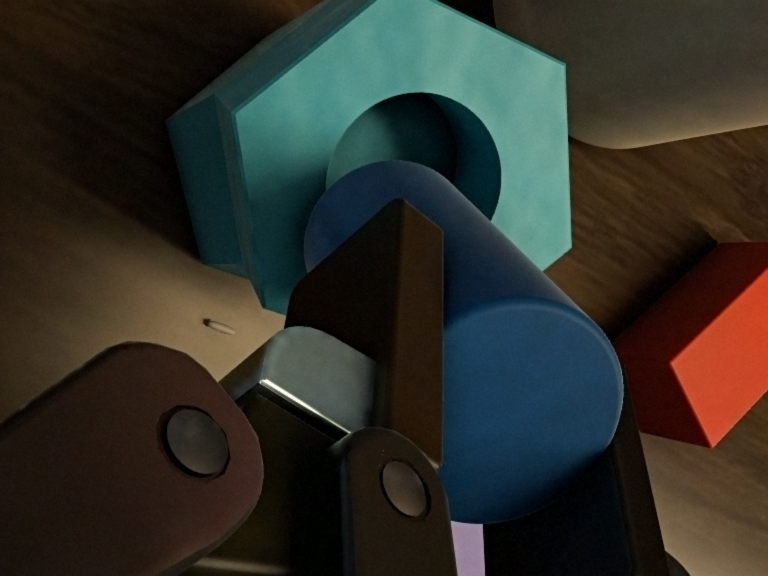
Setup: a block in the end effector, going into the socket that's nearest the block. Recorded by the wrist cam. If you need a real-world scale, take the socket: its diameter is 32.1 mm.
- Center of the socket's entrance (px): x=415, y=186
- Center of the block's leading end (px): x=387, y=242
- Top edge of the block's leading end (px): x=389, y=158
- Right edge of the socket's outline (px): x=501, y=180
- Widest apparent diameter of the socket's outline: 185 px
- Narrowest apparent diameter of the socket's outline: 171 px
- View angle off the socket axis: 21°
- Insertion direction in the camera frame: [-0.27, -0.30, 0.91]
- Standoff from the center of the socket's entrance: 0.003 m
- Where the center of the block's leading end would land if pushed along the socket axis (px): x=382, y=237
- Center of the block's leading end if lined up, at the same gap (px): x=421, y=190
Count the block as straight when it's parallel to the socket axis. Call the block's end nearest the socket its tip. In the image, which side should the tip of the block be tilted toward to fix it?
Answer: Left
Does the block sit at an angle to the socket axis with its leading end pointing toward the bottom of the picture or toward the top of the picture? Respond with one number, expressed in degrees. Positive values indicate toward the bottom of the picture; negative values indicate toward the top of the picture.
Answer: -4
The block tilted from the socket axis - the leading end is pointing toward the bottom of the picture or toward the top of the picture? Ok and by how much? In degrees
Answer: Up, 4°
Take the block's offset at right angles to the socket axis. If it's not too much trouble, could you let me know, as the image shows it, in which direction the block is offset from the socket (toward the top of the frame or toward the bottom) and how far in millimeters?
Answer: Toward the bottom of the frame, 9 mm
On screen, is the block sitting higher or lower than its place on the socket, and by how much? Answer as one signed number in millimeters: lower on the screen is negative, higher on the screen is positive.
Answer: -9 mm
